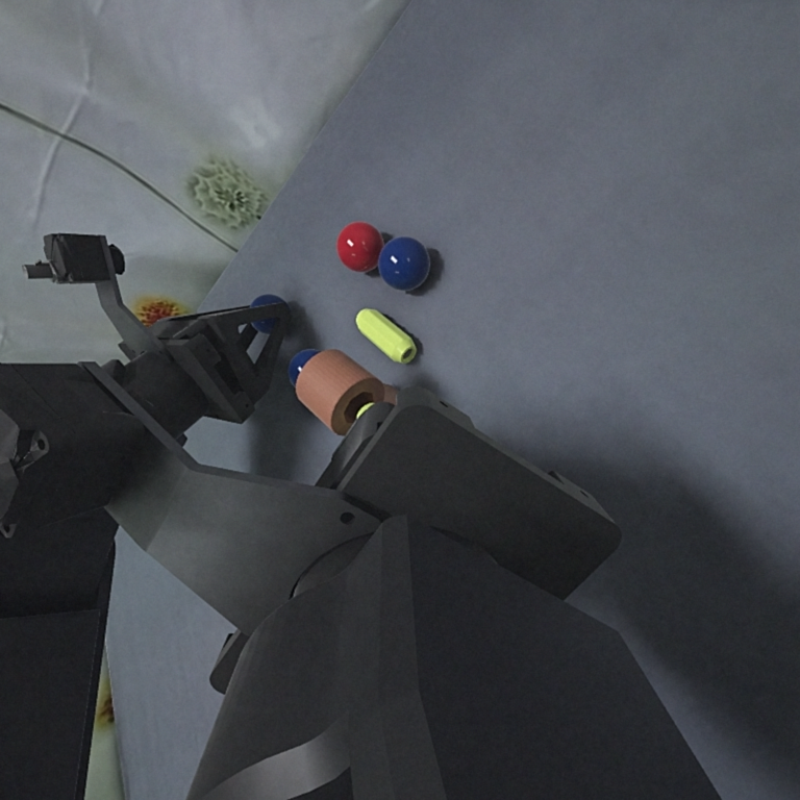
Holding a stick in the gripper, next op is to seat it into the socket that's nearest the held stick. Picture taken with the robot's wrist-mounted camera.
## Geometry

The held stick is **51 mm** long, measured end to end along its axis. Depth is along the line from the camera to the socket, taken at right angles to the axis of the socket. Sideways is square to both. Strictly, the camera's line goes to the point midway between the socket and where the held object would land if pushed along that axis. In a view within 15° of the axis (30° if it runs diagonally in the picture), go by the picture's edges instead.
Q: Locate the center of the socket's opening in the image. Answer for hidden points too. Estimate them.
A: [359, 407]
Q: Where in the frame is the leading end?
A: [367, 412]
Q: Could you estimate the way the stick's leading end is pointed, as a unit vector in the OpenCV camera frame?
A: [-0.59, -0.59, 0.54]
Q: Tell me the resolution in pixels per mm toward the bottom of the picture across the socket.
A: 1.9
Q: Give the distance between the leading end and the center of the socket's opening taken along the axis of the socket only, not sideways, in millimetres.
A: 5.1 mm
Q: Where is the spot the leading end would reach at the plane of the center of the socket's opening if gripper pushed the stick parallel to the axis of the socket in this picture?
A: [361, 407]
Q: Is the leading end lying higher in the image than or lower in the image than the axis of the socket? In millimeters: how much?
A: higher, 0.8 mm
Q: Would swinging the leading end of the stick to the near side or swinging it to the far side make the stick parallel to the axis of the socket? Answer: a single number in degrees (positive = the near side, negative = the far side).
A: 1.5
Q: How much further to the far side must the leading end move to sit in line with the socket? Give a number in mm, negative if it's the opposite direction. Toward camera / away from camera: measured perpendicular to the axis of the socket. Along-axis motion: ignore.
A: -1.5
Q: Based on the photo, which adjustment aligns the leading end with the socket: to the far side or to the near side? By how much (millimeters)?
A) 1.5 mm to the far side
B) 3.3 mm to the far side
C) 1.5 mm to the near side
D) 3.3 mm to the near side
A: C
